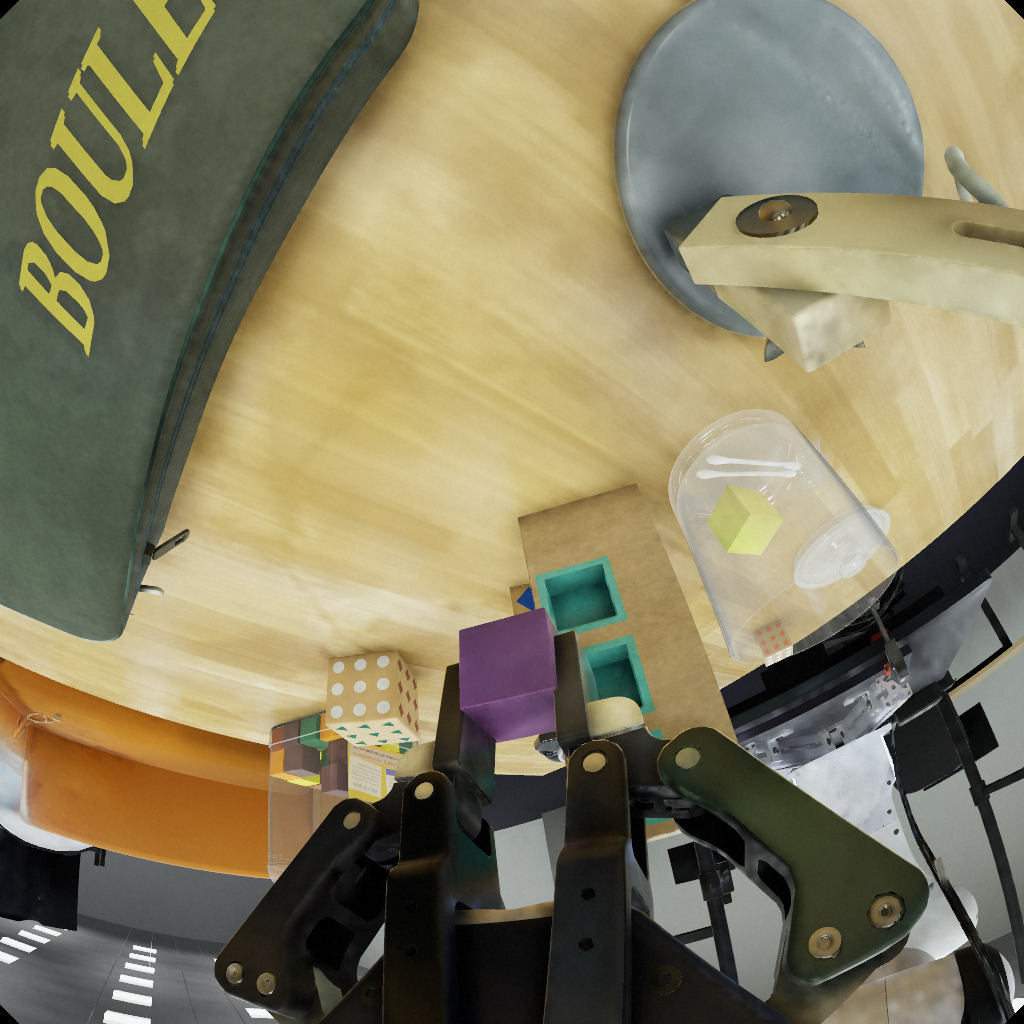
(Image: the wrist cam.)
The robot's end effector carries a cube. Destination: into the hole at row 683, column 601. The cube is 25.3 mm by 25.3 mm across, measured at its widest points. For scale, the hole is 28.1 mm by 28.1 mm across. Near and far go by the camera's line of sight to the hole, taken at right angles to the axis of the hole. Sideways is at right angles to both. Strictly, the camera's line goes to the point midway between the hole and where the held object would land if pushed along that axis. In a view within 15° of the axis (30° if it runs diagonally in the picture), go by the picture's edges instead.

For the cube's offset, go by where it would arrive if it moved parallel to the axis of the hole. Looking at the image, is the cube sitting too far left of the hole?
Yes
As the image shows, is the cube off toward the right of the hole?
No
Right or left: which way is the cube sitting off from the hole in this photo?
left
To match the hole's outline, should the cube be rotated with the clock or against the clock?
against
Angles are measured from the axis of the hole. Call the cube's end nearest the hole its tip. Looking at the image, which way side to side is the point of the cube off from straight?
Right
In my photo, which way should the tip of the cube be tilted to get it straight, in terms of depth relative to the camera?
Away from the camera
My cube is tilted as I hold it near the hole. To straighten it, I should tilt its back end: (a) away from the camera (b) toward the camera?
b
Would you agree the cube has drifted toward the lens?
Yes
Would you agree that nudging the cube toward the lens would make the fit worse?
Yes
